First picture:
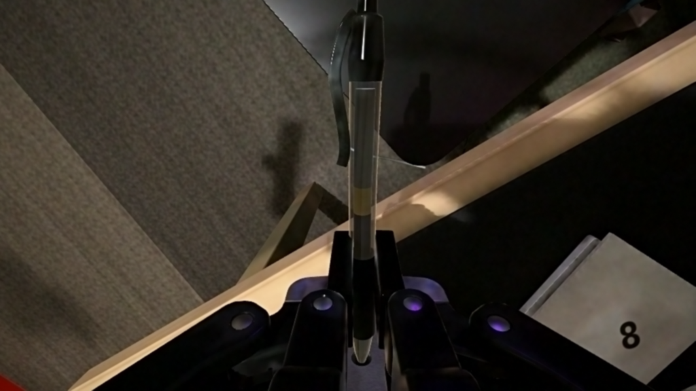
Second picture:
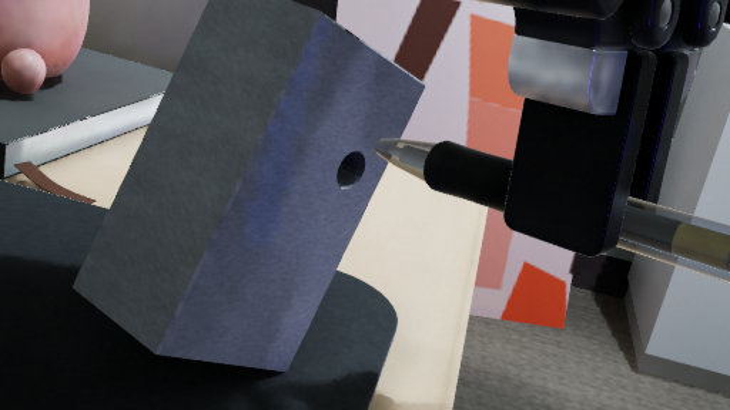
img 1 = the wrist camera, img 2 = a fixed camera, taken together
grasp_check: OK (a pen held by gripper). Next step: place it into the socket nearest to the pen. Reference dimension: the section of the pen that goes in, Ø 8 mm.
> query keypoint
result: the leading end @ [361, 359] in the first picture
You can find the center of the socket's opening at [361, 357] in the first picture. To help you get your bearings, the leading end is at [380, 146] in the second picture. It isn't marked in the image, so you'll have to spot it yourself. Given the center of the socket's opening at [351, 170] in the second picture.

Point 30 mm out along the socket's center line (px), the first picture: [362, 303]
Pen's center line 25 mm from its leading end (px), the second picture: [468, 173]
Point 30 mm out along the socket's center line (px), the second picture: [448, 218]
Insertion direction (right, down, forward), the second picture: [-0.72, -0.37, 0.59]
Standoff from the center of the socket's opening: 7.0 mm
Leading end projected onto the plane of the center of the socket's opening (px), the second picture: [358, 136]
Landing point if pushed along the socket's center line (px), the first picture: [361, 372]

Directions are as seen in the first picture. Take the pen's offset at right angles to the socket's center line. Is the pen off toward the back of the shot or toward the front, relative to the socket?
Toward the front

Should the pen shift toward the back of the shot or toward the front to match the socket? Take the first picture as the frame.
Toward the back

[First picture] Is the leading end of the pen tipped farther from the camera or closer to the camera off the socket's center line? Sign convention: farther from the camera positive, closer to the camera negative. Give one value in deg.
+6

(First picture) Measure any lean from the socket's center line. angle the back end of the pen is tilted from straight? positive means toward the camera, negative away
+6°

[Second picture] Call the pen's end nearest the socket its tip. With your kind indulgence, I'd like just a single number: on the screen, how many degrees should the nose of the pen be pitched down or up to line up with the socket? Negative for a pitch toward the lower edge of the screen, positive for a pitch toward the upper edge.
+6°

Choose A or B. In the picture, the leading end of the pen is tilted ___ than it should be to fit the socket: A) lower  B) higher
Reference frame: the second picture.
A
